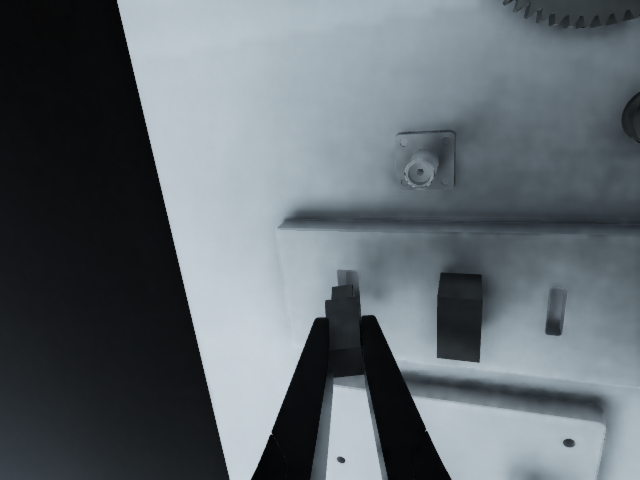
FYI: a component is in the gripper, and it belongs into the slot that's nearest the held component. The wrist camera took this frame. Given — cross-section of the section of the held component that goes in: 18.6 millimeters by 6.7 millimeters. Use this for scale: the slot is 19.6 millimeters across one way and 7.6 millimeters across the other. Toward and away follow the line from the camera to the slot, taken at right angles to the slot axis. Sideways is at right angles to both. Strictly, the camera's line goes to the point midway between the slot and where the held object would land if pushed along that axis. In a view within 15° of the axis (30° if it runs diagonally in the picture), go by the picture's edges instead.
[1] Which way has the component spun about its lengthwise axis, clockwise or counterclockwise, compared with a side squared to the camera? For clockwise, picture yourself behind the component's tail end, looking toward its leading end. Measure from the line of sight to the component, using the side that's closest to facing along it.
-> counterclockwise

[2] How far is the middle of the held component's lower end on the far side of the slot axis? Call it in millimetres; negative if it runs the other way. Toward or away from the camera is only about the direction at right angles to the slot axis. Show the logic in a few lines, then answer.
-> Leading end at (346,309), slot at (349,295)
Gap along the axis ≈ 9.6 mm
Pushed straight in, it lands at (353,295)
Its miss has a component of 2.2 px to the near side
Scale that way ≈ 2.41 px/mm
Offset = 2.2 / 2.41 = 0.9 mm
=> -0.9

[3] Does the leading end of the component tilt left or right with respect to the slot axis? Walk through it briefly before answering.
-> Leading end at (346,309)
20 mm back along its center line: (347,349)
If it were straight, that would be at (329,345)
The difference has a component of 17.7 px right
At about 3.51 px/mm, that's 17.7 / 3.51 = 5.0 mm
Its tail end leans asin(5.0 / 20) = 14° that way, so its leading end points left
=> left

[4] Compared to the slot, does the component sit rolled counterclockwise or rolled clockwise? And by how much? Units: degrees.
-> counterclockwise, 5 deg

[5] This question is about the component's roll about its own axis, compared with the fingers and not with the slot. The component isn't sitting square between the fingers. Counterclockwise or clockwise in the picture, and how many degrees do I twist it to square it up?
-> Clockwise, 6°

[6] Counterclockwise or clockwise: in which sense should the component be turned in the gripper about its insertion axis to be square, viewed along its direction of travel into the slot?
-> Clockwise
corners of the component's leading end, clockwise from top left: (331,286), (352,284), (361,330), (341,333)
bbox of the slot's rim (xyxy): [336, 269, 361, 320]
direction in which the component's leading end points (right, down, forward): [0.05, -0.43, 0.90]
